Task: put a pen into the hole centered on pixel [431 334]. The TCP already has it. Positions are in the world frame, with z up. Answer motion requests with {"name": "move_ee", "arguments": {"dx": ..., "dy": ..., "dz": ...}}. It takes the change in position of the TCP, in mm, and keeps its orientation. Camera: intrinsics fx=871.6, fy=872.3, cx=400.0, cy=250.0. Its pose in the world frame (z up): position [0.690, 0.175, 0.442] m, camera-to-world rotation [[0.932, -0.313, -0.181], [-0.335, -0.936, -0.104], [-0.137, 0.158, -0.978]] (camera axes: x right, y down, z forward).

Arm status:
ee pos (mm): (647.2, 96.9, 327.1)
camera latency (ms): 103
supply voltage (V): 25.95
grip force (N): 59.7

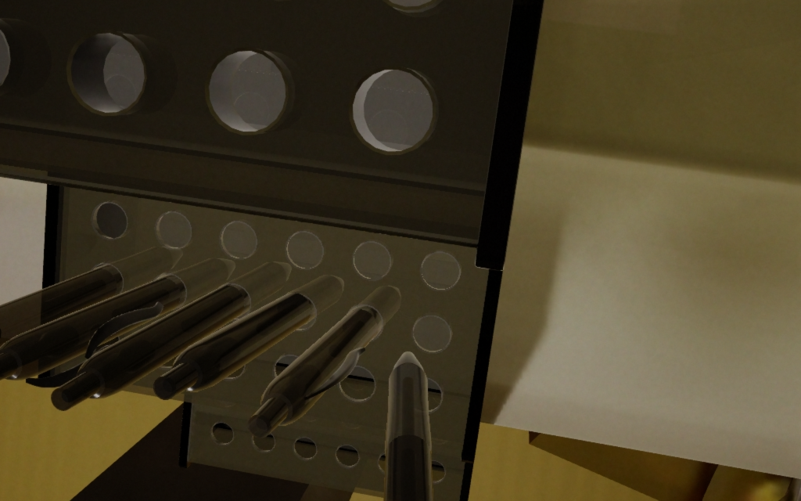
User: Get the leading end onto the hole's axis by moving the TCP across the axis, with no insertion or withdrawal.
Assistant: {"name": "move_ee", "arguments": {"dx": 7.5, "dy": 2.6, "dz": 0.0}}
